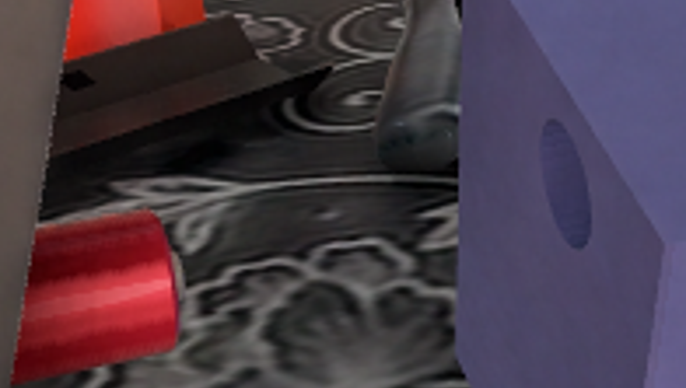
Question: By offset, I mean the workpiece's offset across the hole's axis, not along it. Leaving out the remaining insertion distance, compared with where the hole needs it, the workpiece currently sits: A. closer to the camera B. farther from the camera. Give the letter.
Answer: A
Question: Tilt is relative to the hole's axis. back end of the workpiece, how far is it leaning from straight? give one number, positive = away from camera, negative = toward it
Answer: -6.0°
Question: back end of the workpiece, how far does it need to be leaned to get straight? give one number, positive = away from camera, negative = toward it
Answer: +6.0°
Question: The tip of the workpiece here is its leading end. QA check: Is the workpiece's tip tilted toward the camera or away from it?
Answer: The tip is tilted 6.0° away from the camera.
